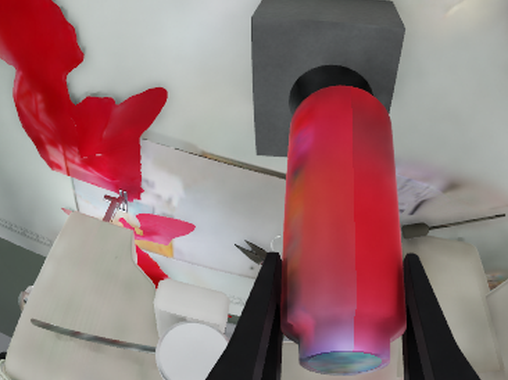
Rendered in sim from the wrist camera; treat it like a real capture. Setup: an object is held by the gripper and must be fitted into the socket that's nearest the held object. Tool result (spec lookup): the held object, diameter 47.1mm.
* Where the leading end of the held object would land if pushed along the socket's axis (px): (339, 86)
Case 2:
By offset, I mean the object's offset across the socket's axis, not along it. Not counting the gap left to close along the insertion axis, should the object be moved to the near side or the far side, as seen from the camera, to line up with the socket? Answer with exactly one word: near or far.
far
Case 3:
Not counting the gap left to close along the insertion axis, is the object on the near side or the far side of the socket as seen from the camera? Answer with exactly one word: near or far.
near
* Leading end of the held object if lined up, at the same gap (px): (330, 144)
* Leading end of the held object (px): (340, 126)
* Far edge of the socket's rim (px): (331, 137)
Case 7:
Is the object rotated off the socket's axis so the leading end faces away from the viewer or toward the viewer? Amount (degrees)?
Toward, 0.3°
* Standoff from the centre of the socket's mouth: 38.1 mm
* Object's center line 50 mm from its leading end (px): (341, 205)
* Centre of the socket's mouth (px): (331, 103)
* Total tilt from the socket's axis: 0.9°
